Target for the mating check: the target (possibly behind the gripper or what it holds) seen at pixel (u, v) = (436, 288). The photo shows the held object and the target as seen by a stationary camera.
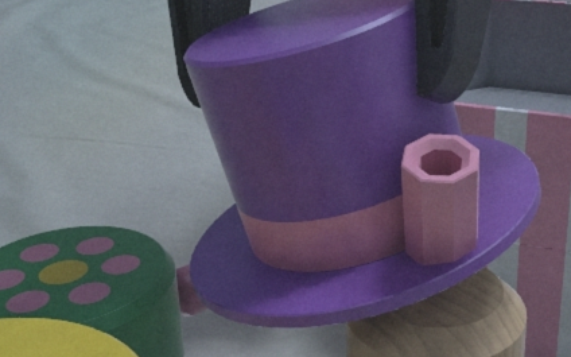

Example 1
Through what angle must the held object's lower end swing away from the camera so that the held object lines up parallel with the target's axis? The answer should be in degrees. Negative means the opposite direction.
+1
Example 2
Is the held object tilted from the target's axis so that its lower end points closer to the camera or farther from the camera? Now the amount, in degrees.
Closer, 1 degree
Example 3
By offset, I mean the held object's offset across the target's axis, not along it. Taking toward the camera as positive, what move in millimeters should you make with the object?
10 mm
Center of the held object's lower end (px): (365, 221)
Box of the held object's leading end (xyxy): [194, 144, 541, 328]
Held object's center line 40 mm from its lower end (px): (312, 46)
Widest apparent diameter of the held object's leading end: 360 px
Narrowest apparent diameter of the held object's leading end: 157 px
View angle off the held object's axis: 65 degrees
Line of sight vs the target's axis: 58 degrees
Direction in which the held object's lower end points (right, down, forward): [0.25, 0.90, 0.35]
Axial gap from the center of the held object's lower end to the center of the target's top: 10 mm
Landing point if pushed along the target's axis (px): (366, 262)
